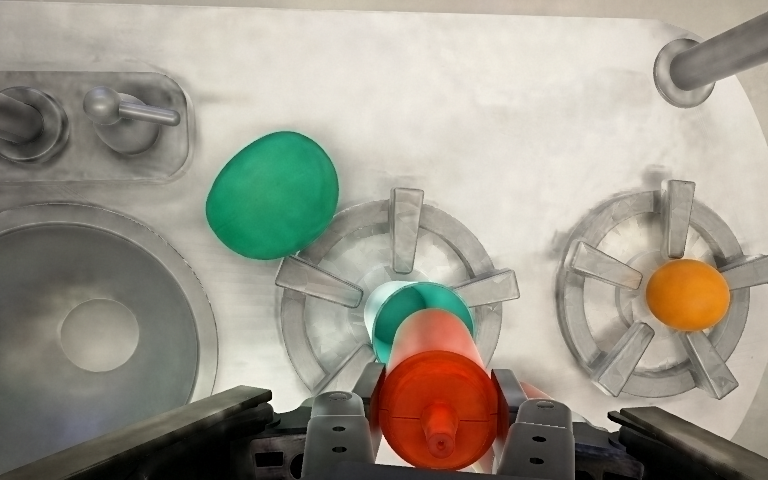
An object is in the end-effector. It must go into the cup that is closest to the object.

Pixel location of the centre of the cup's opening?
(424, 335)
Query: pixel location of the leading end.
(432, 347)
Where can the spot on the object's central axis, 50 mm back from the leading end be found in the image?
(435, 378)
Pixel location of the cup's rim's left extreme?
(374, 336)
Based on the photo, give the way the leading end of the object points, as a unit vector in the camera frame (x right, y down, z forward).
[0.07, -0.02, 1.00]
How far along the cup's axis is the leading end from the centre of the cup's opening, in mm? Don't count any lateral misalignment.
10.3 mm
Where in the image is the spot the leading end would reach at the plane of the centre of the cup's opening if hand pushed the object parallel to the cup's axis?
(427, 342)
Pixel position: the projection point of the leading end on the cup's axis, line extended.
(430, 339)
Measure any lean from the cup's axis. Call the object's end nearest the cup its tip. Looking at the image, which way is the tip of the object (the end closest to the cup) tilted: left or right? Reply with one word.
right
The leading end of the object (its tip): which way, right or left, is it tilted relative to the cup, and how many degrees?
Right, 14°
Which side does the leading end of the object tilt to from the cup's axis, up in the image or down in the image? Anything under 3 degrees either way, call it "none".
none
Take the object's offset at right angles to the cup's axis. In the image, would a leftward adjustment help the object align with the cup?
Yes
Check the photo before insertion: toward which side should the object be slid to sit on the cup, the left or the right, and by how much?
The left, 1.2 mm
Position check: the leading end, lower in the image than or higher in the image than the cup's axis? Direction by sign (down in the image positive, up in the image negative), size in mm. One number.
3.6
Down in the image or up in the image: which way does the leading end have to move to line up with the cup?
Up
